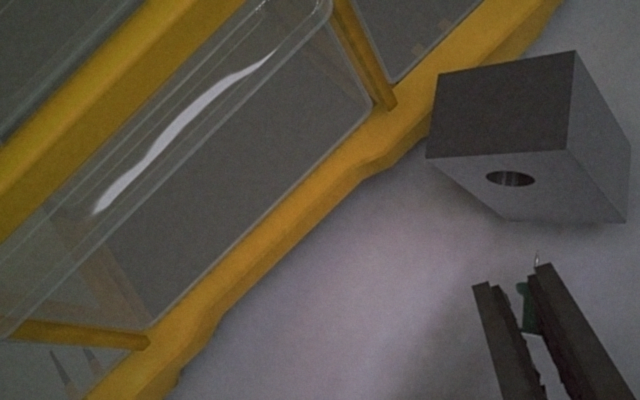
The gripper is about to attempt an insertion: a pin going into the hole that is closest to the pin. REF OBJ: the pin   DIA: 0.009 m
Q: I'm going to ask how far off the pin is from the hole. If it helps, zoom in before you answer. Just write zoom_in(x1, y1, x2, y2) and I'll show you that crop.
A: zoom_in(370, 130, 620, 380)
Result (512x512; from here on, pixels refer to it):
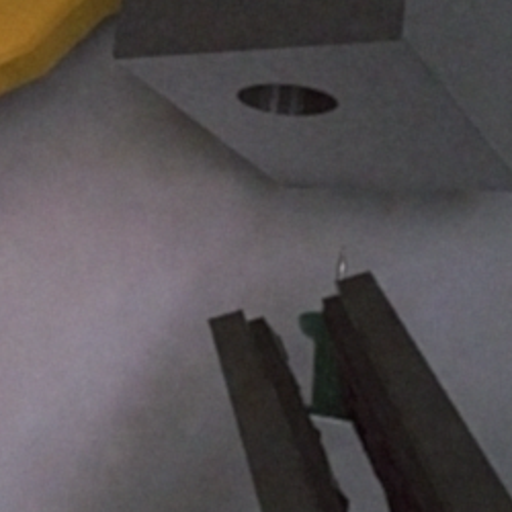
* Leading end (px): x=344, y=244
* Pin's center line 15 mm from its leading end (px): x=331, y=363
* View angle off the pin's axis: 78.1°
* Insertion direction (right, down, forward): [0.20, -0.95, 0.24]
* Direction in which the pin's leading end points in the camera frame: [0.20, -0.95, 0.23]
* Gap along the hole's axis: 17.8 mm
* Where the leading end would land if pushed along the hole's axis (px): x=357, y=111
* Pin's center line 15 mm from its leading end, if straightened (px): x=331, y=362
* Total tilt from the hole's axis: 0.8°
